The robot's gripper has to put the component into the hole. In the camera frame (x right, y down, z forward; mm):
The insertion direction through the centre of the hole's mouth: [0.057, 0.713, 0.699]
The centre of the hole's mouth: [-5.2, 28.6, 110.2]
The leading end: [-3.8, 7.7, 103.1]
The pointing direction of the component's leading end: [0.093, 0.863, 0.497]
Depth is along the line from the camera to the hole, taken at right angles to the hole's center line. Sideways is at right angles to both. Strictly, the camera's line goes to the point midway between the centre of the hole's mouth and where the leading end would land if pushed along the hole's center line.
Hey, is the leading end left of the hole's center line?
no
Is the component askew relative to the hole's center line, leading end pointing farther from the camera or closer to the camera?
closer
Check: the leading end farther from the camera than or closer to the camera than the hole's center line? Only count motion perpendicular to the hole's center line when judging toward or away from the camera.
farther
